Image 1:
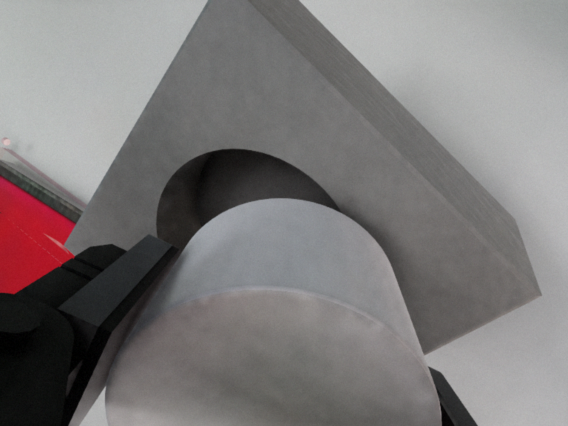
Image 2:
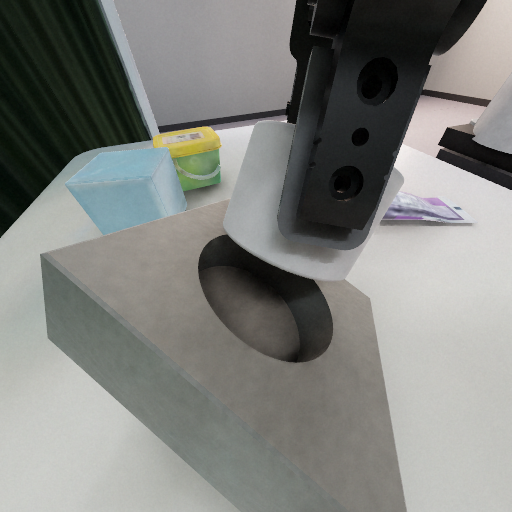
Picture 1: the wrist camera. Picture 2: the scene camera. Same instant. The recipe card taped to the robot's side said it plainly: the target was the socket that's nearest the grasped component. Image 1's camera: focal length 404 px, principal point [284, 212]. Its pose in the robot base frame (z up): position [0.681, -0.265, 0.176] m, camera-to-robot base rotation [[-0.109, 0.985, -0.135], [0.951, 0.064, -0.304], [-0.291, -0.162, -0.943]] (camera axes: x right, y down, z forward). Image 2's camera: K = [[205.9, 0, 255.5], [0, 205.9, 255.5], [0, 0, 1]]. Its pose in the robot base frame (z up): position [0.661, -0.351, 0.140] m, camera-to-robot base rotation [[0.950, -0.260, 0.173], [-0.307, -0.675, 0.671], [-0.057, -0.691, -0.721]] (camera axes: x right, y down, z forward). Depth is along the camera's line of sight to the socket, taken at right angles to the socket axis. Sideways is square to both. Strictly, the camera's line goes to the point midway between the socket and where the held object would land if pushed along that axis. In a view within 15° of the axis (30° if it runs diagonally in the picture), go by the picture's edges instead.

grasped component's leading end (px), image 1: [284, 300]
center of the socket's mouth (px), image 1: [249, 254]
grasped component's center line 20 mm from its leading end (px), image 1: [277, 358]
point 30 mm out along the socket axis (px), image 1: [190, 326]
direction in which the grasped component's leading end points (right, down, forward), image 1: [0.07, -0.38, 0.92]
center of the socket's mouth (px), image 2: [271, 284]
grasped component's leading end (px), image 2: [283, 246]
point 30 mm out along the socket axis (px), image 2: [322, 224]
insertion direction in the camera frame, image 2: [-0.49, 0.69, 0.53]
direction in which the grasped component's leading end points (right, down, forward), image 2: [-0.36, 0.87, 0.35]
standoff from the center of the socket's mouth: 9.9 mm
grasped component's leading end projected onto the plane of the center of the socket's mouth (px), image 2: [271, 262]
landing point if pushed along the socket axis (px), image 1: [296, 278]
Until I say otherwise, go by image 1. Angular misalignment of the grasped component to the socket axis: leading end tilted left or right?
left
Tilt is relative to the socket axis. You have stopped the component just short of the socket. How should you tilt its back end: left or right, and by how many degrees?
Left, 12°
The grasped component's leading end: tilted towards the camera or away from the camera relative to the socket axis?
away
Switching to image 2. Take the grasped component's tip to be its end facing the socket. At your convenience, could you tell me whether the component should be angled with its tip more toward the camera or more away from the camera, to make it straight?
Away
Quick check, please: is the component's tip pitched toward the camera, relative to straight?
Yes
